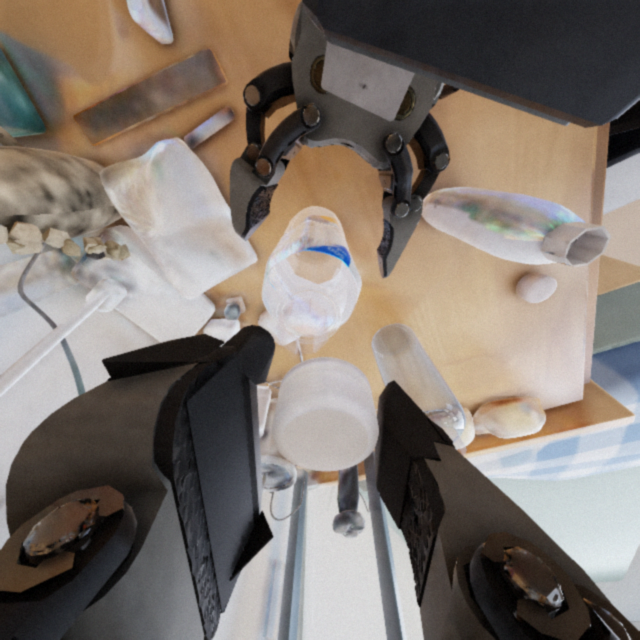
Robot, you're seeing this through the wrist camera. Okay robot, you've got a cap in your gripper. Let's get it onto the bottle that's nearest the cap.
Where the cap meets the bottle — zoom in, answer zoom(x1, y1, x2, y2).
zoom(180, 270, 420, 510)
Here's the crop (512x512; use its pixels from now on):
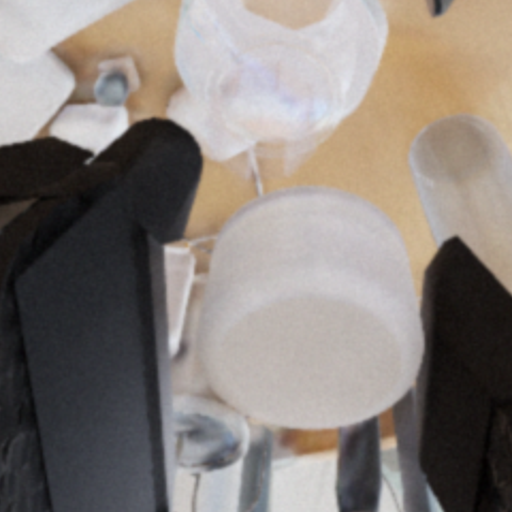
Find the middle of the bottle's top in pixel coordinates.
(261, 137)
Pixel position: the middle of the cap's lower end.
(309, 264)
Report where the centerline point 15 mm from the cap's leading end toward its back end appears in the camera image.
(309, 348)
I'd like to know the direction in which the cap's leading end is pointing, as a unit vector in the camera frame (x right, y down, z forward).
[0.02, -0.44, 0.90]
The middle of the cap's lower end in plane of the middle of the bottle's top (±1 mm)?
no
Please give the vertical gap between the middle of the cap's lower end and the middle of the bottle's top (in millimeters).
34.5 mm
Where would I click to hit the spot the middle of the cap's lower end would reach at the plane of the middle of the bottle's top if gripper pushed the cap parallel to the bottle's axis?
(307, 136)
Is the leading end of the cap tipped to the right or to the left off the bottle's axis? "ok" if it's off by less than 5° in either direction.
ok
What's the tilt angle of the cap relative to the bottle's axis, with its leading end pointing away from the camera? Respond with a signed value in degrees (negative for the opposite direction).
5
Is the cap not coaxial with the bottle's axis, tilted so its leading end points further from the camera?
yes
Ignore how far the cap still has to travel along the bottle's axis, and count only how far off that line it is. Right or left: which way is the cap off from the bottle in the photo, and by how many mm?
Right, 9.7 mm
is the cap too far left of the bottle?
no
